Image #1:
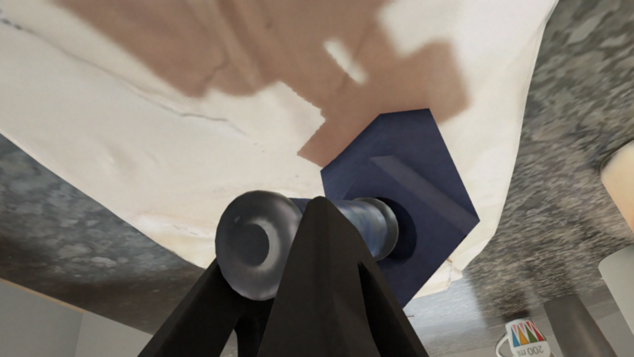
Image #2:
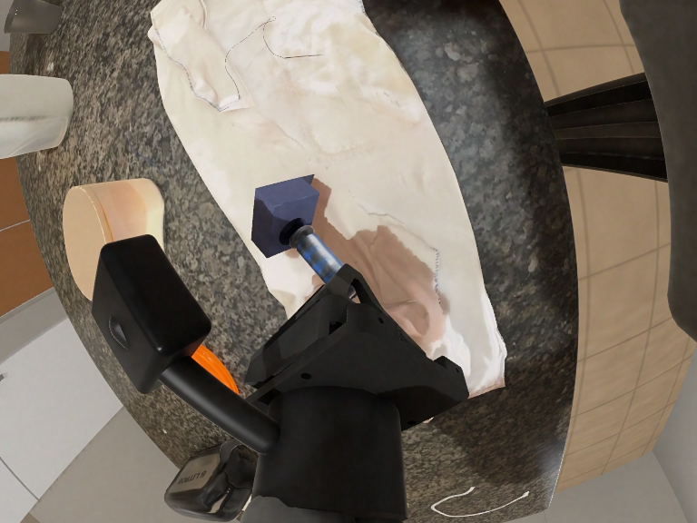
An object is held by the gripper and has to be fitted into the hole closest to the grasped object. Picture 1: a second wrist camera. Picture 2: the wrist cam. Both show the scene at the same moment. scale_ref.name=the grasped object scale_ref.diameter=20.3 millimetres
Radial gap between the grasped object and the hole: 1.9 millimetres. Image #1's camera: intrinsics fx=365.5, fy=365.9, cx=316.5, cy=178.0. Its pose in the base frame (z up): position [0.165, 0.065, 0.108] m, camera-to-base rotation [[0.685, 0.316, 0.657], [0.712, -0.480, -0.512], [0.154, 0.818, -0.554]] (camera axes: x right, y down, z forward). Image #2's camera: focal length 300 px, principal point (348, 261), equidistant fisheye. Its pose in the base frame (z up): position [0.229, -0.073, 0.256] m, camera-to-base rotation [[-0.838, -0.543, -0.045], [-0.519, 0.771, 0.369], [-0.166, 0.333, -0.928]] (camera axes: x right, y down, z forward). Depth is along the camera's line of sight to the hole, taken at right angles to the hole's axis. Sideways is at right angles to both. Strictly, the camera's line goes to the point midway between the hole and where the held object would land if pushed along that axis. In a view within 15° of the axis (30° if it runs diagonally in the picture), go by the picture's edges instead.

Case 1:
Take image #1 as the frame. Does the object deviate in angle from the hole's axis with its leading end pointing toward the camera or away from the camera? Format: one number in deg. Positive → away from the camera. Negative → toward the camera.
7
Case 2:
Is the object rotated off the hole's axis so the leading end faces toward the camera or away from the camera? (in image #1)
away
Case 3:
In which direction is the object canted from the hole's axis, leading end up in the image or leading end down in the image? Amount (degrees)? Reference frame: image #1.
6° down
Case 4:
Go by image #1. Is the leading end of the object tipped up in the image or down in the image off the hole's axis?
down
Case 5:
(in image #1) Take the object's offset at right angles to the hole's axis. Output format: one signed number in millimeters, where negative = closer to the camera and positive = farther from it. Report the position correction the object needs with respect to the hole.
-0.8
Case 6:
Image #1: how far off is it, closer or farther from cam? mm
farther, 0.8 mm
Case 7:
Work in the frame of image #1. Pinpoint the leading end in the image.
(368, 229)
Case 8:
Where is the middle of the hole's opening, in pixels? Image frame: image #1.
(380, 233)
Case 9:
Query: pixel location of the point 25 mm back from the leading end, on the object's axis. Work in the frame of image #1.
(333, 234)
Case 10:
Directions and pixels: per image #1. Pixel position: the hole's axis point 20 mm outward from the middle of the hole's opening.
(353, 248)
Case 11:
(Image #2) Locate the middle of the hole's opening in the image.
(292, 231)
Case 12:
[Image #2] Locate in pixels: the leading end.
(299, 234)
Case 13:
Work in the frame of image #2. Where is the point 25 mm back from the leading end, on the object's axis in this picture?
(321, 260)
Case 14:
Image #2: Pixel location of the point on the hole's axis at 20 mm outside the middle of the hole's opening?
(309, 249)
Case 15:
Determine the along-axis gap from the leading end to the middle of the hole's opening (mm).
4.8
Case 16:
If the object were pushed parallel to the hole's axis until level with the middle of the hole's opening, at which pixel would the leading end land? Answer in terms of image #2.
(295, 231)
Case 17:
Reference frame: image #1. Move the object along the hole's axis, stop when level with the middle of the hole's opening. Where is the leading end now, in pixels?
(374, 226)
